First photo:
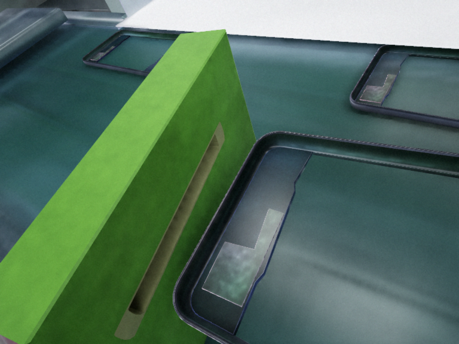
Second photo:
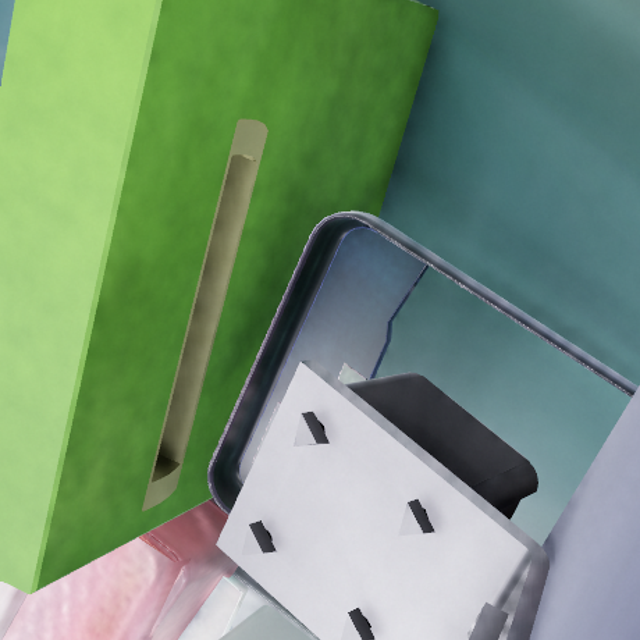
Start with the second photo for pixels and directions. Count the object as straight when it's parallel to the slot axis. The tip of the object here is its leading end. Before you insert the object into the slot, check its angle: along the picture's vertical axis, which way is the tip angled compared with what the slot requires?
Up
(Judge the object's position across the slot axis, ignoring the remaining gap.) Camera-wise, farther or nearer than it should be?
Nearer
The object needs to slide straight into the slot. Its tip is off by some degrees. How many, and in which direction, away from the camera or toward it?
2 degrees, toward the camera.
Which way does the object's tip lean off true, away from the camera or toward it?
Toward
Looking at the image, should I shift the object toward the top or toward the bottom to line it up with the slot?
Shift it toward the bottom of the image.
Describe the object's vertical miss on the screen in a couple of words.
Too far up
